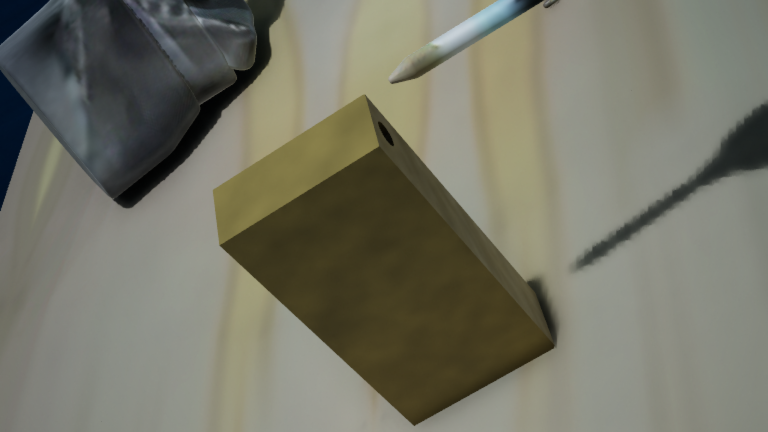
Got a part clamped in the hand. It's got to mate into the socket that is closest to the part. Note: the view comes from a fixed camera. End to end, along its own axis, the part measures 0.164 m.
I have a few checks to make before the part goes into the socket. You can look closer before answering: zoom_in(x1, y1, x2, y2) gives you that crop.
zoom_in(300, 10, 490, 200)
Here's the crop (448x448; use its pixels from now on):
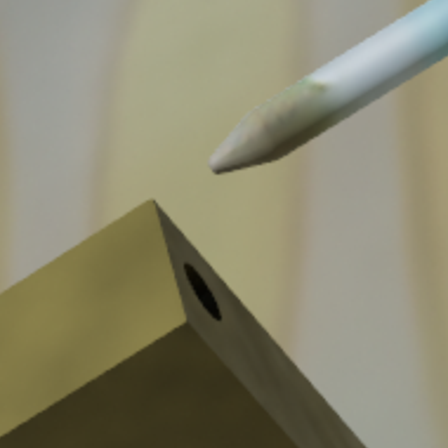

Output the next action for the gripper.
Swing the part's tail end 12° toward the camera, pivoting on its leading end. Move the part 9.8 mm down in the image and 2.4 mm away from the camera. Then push it straight in.

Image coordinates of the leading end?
[210, 169]

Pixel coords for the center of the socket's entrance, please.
[202, 291]

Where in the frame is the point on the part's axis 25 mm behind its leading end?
[426, 30]

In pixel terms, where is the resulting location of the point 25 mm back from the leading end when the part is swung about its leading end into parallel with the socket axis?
[426, 32]

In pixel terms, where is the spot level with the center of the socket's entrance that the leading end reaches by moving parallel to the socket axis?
[145, 210]
